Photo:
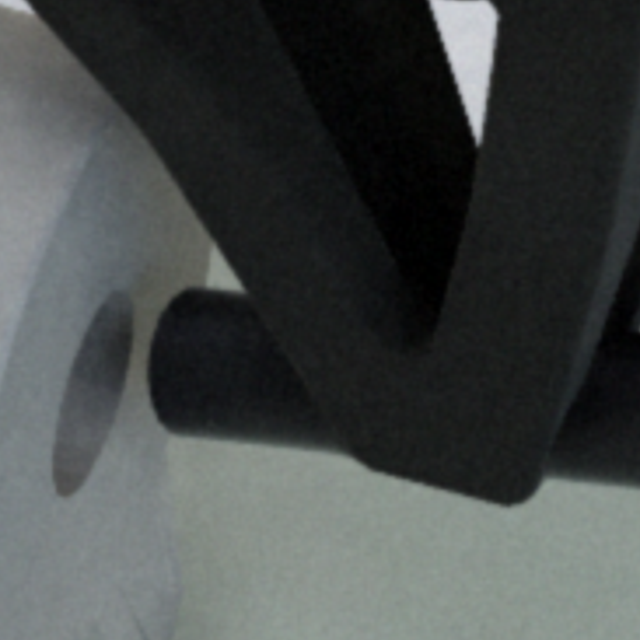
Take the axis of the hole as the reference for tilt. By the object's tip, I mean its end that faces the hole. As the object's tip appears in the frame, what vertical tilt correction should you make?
Tip tilted up

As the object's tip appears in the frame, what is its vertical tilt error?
Tip tilted down

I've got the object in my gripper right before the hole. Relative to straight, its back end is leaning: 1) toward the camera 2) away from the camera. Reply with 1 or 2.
1

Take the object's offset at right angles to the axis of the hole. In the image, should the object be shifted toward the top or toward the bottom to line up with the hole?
Toward the bottom
